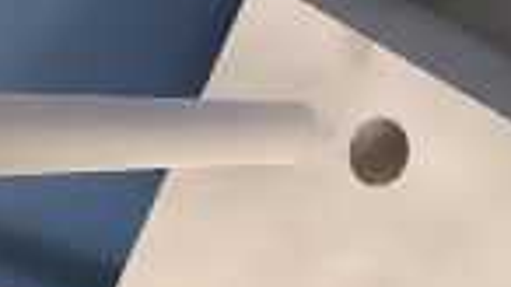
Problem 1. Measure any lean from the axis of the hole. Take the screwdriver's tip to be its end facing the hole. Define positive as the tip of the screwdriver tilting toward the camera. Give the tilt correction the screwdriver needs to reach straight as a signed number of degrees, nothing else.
6
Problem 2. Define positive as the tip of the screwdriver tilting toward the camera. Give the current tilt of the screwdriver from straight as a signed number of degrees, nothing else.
-6
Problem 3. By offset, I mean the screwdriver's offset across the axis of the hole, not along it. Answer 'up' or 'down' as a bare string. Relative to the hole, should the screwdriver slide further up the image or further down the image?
down
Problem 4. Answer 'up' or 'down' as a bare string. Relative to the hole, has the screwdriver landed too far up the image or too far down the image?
up
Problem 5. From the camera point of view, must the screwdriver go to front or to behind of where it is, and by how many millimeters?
To front, 1.8 mm
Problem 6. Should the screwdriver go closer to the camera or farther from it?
Closer
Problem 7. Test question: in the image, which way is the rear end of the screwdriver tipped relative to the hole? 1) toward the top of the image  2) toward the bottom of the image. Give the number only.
1
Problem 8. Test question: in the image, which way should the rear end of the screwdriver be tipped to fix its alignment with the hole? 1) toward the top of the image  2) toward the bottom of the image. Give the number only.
2
